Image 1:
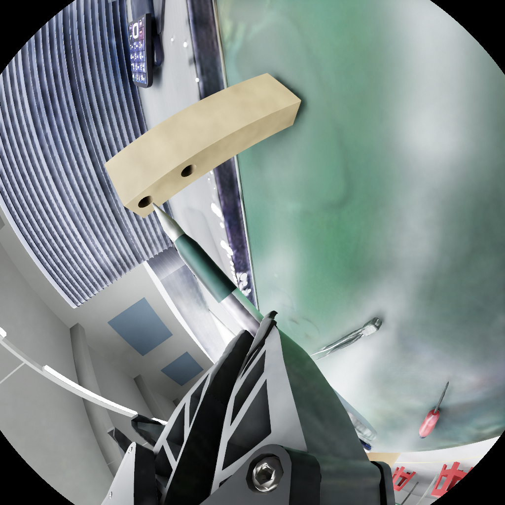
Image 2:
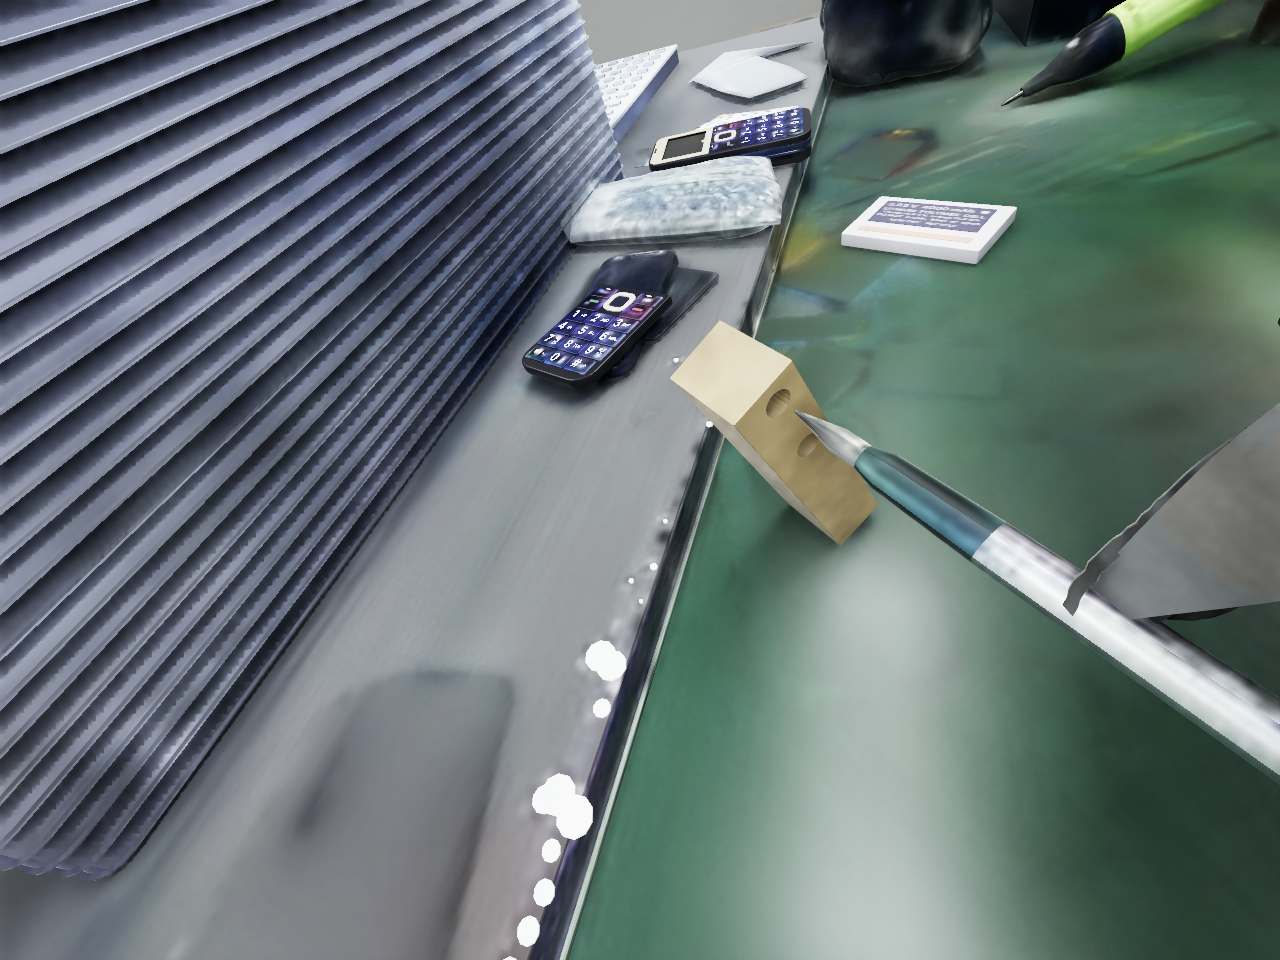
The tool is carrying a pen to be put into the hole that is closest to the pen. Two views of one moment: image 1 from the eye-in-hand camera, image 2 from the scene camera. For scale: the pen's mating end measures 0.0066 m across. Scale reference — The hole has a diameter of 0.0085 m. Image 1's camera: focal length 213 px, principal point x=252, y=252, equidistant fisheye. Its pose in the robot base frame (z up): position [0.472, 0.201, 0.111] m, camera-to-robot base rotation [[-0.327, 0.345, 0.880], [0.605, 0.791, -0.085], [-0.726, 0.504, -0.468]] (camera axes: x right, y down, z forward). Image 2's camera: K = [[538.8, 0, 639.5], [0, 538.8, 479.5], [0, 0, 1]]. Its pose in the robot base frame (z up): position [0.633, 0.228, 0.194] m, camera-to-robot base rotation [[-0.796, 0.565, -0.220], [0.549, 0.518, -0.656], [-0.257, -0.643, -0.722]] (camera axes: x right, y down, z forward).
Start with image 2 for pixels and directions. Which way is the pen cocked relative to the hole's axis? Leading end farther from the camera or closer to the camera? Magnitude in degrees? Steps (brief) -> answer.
If it were straight, the pen would be seen about 56° from end-on
It's seen about 61° from end-on
Its rear end leans 61 - 56 = 5° farther from the camera, so its leading end points closer to the camera
So: 5° closer
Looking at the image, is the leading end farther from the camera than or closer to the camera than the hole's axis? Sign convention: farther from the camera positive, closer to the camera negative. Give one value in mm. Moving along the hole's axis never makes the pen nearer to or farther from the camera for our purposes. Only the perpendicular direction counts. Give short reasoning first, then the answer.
Image 2: leading end at x=795, y=411, hole at x=778, y=403
Image 1: leading end at x=152, y=203, hole at x=145, y=201
Let g be the gap along the axis, d the offset away from image 2's camera, and s the offset downward in image 2
s ≈ -0.7 mm
In image 2 it looks 5.0 mm out along the axis: 0.81 g + 0.58 d = 5.0
In image 1 it looks 2.5 mm across the axis (right is positive): 0.92 d + 0.4 s = 2.5
Solving: g = 4.0 mm, d = 3.0 mm
So: 3.0
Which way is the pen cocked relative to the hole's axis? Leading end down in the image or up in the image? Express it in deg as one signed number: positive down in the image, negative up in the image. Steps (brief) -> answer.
Leading end at x=795, y=411
50 mm back along its center line: x=969, y=529
If it were straight, that would be at x=969, y=522
The difference has a component of 6.7 px down in the image
At about 5.01 px/mm, that's 6.7 / 5.01 = 1.3 mm
Its rear end leans asin(1.3 / 50) = 1° that way, so its leading end points up in the image
So: -1
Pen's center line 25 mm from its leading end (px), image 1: x=183, y=243
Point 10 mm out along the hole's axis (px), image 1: x=155, y=217
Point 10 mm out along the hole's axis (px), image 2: x=805, y=420
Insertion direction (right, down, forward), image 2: [-0.52, -0.54, 0.66]
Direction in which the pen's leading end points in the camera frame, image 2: [-0.56, -0.58, 0.60]
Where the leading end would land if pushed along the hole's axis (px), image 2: x=785, y=404
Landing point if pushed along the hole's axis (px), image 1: x=149, y=197
